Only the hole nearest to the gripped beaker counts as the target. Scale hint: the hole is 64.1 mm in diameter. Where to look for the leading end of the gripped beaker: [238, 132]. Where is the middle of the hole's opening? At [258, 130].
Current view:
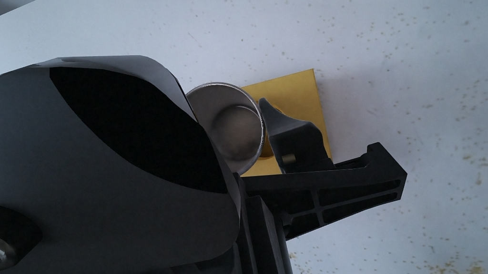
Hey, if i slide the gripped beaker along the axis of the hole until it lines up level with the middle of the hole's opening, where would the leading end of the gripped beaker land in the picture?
[238, 132]
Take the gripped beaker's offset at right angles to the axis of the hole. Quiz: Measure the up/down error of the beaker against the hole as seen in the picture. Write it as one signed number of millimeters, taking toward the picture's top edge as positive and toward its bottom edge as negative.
-2.0 mm
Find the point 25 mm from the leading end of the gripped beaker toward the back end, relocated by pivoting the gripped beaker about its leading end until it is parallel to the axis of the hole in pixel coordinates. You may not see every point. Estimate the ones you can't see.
[231, 131]
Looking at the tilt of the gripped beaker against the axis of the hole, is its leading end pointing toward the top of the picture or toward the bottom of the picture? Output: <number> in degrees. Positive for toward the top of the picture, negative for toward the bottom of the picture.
1
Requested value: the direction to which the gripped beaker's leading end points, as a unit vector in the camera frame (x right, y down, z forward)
[0.17, -0.02, 0.98]
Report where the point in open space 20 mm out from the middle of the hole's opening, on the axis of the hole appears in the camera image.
[255, 129]
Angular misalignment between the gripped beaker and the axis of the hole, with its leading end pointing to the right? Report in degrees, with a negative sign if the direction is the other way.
-4
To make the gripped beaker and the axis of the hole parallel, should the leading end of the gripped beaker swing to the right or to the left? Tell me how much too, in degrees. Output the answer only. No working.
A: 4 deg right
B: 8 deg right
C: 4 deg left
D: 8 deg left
A
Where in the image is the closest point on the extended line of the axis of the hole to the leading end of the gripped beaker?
[258, 130]
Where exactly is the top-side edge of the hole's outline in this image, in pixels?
[258, 100]
